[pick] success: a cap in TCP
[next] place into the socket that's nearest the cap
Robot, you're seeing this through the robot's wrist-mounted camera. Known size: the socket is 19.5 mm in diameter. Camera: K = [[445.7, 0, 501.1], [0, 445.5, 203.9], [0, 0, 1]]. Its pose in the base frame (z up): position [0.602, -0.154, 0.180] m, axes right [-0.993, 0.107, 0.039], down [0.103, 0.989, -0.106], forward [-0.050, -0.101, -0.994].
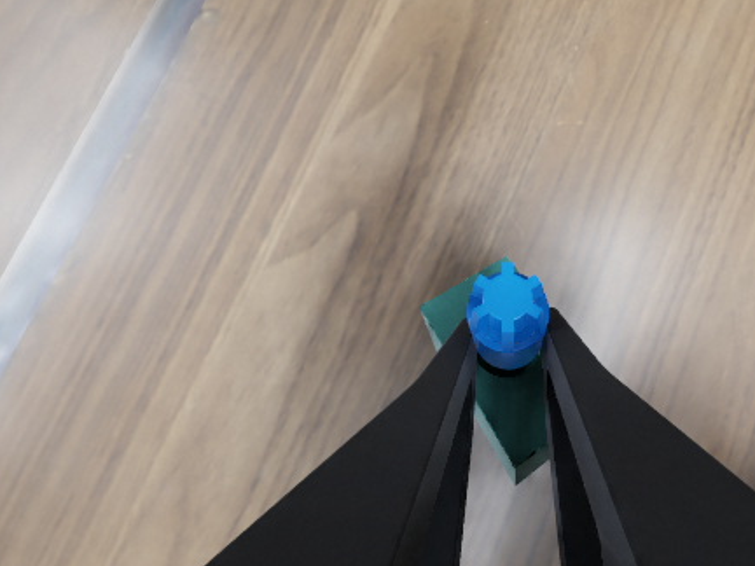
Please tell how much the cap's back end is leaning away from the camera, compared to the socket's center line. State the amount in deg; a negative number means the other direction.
-7

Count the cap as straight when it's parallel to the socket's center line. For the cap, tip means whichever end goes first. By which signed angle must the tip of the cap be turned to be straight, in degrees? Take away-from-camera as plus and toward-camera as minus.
-7°
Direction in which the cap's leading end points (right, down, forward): [0.02, 0.52, 0.86]
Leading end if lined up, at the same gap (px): (505, 324)
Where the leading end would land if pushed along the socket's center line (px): (508, 351)
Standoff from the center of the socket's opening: 13 mm
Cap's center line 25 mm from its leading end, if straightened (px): (506, 288)

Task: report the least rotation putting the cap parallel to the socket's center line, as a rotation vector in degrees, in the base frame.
[7, 0, 0]

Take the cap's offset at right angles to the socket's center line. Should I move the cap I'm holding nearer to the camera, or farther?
I should move it farther.

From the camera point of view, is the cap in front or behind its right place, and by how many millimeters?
In front, 3 mm
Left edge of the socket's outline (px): (472, 343)

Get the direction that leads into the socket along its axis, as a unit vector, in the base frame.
[0.00, 0.53, -0.85]
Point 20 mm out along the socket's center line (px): (505, 312)
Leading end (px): (508, 333)
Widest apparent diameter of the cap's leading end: 70 px
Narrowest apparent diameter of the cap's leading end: 69 px
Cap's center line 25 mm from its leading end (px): (507, 301)
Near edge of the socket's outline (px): (507, 377)
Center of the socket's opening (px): (506, 342)
